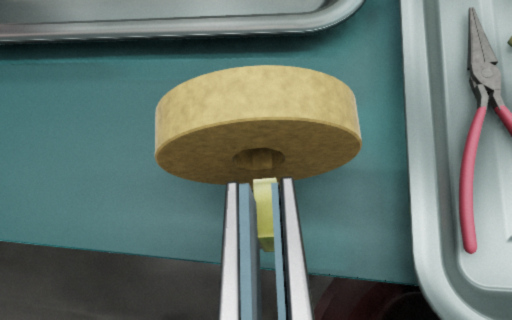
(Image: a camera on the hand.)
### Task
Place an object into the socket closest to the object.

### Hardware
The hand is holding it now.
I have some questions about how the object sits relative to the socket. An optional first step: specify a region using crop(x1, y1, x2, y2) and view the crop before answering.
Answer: crop(170, 130, 350, 310)
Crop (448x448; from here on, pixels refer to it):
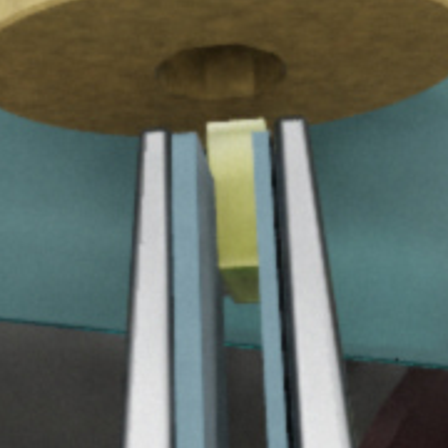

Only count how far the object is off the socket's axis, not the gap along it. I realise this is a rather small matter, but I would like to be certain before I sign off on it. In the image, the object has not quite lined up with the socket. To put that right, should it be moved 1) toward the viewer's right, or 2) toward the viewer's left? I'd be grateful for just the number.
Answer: 2

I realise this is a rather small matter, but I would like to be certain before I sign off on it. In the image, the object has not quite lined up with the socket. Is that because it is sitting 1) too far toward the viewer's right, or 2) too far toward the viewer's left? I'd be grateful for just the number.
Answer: 1

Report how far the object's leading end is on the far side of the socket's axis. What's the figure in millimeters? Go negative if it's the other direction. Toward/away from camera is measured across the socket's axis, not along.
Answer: -0.4

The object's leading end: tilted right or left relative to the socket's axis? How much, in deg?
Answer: 1 degree right

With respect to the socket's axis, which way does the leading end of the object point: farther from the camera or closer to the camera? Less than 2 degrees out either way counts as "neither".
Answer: farther

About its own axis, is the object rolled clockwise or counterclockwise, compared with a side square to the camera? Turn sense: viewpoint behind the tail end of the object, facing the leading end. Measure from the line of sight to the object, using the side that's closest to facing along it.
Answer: counterclockwise

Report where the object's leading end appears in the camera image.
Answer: (244, 149)

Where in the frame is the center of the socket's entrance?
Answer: (221, 73)

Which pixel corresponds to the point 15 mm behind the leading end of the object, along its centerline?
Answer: (250, 248)

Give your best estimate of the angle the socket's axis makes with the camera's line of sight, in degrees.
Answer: 72

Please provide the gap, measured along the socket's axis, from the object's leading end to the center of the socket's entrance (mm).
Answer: 12.1

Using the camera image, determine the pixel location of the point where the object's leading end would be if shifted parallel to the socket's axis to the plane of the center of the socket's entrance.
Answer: (239, 71)

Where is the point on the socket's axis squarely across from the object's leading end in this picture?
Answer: (226, 150)
